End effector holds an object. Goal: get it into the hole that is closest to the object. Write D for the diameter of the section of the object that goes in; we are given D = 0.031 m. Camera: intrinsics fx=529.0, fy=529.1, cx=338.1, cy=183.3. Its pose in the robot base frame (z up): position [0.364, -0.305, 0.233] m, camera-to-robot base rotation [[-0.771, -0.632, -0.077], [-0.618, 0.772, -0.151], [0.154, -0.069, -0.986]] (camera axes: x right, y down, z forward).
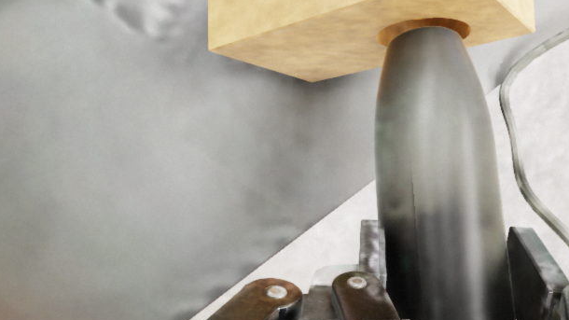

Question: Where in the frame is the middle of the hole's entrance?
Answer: (423, 35)
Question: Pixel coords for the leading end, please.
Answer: (423, 41)
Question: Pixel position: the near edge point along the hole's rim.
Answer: (422, 18)
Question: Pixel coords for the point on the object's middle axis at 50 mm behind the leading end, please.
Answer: (436, 186)
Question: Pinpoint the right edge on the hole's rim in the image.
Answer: (471, 31)
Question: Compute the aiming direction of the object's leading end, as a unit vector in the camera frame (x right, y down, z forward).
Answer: [-0.05, -0.98, 0.20]
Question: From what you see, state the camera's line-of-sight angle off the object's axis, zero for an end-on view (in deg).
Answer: 64.2 degrees
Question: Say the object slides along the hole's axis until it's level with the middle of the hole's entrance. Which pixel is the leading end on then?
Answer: (423, 34)
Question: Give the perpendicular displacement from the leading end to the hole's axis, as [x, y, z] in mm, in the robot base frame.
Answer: [-0.1, -0.1, -0.6]
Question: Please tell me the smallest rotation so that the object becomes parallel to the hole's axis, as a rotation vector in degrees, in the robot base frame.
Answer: [-6, -5, 0]
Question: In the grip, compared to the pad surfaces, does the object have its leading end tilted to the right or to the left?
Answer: Left
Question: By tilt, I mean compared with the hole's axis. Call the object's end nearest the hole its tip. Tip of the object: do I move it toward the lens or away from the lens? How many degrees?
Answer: Toward the lens, 7.5°
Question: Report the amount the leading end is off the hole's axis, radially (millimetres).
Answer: 1 mm
